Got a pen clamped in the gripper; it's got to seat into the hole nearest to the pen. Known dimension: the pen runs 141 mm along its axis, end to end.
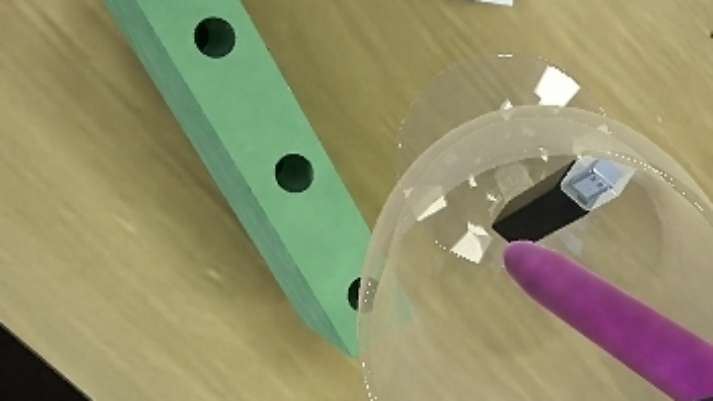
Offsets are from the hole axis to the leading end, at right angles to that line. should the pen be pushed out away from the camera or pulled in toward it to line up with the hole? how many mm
pushed out away from the camera, 5.9 mm
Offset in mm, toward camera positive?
5.9 mm
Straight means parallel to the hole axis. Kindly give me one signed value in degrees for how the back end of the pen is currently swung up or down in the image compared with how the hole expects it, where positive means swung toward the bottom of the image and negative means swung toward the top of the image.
+6°
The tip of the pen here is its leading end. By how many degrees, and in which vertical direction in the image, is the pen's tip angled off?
6° up
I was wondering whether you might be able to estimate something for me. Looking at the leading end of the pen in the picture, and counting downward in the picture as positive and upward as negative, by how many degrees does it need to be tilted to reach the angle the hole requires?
+6°
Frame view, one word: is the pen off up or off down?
up
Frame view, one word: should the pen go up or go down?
down
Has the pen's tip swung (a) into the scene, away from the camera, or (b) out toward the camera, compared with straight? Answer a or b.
a
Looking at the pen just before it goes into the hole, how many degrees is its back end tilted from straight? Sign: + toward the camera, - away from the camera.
+2°
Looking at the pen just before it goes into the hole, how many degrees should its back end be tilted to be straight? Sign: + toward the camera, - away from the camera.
-2°
